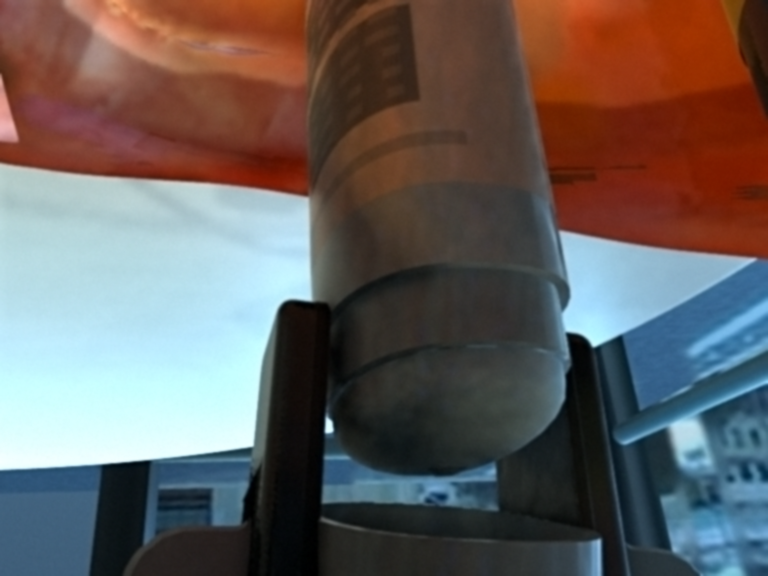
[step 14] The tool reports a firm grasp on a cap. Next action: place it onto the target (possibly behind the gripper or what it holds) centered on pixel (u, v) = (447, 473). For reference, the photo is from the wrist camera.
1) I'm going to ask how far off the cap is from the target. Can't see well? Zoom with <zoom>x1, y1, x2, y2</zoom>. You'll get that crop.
<zoom>200, 106, 670, 576</zoom>
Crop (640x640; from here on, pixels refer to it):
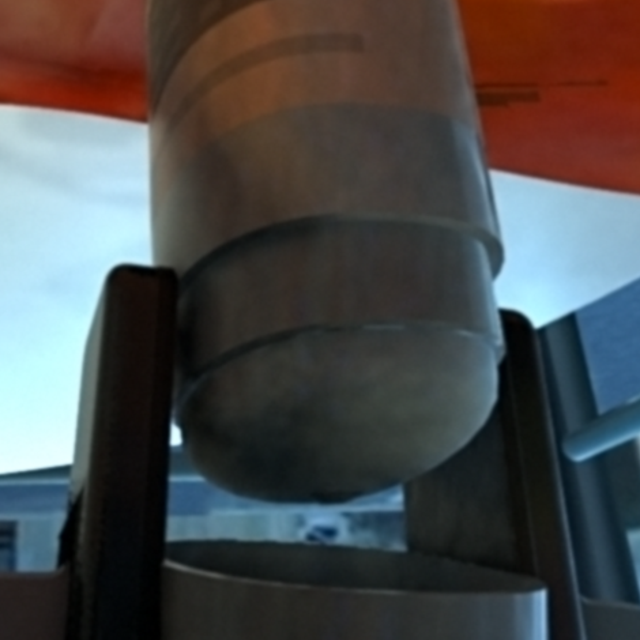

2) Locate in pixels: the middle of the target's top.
[336, 500]

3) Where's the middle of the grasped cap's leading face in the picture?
[321, 560]

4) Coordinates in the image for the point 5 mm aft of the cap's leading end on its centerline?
[319, 620]

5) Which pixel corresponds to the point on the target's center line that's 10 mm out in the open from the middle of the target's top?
[348, 616]

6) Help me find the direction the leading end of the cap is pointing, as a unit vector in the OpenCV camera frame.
[0.05, -0.97, 0.24]

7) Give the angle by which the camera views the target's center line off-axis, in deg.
81.0°

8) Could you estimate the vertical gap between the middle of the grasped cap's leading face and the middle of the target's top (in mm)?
5 mm

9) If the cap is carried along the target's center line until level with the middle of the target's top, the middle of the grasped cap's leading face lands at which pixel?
[315, 498]

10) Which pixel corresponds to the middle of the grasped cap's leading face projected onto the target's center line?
[343, 561]

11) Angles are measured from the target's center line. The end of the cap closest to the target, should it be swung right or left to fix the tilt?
It should be swung left.

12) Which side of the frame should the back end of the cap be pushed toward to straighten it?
Right

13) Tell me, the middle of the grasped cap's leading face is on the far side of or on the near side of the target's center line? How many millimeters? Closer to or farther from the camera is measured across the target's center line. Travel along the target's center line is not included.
near side, 2 mm

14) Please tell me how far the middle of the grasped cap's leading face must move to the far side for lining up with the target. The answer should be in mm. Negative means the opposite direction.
2

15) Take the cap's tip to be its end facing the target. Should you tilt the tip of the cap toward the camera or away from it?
away

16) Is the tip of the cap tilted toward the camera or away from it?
toward

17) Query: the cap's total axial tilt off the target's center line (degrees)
13.1°
